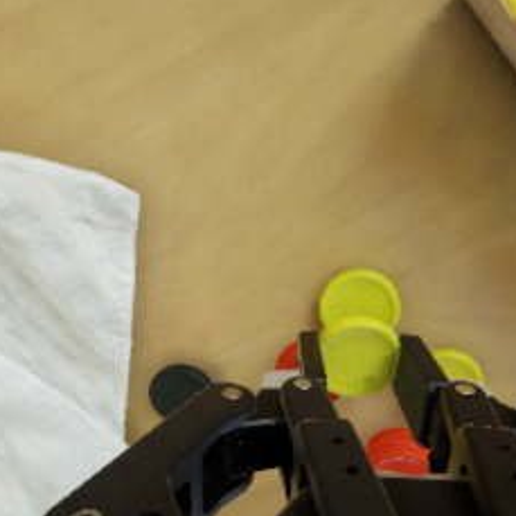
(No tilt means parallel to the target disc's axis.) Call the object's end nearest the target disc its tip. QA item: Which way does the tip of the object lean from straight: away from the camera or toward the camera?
The tip leans 6.2° toward the camera.

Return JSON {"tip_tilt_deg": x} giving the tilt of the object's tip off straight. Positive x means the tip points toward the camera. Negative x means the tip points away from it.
{"tip_tilt_deg": 6.2}

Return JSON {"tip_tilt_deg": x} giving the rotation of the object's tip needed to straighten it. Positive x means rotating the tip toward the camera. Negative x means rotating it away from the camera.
{"tip_tilt_deg": -6.2}

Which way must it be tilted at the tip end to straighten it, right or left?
right

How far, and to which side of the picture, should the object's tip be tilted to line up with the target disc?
6.5° to the right

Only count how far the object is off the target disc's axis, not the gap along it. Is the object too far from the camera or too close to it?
Too far from the camera, by 6.7 mm.

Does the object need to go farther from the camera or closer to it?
Closer to the camera, by 6.7 mm.

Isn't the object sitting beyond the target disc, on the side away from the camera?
Yes

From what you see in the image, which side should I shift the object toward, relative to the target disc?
The right

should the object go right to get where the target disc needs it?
yes
